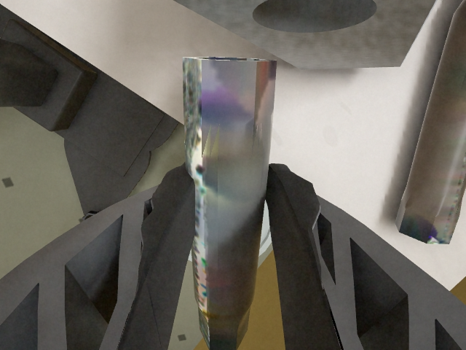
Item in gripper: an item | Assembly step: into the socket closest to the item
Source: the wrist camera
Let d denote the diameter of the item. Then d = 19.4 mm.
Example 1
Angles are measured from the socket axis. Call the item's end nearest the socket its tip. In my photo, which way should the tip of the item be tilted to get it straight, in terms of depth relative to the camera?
Away from the camera
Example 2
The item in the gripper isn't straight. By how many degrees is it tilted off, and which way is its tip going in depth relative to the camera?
12°, tip toward the camera
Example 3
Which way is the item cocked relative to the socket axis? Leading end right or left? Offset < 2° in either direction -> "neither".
neither
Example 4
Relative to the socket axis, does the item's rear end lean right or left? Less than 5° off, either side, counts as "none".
none
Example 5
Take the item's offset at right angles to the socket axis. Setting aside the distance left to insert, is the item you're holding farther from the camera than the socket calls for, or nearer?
Nearer
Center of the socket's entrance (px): (310, 16)
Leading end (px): (229, 58)
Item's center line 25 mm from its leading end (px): (227, 174)
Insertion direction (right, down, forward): [0.04, -0.96, -0.27]
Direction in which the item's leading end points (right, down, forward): [0.03, -0.89, -0.46]
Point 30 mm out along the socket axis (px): (293, 171)
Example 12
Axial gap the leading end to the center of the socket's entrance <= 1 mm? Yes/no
No
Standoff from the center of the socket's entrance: 7.9 mm
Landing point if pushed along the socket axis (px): (231, 11)
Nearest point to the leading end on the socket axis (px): (305, 62)
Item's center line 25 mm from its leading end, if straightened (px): (225, 182)
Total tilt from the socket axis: 12°
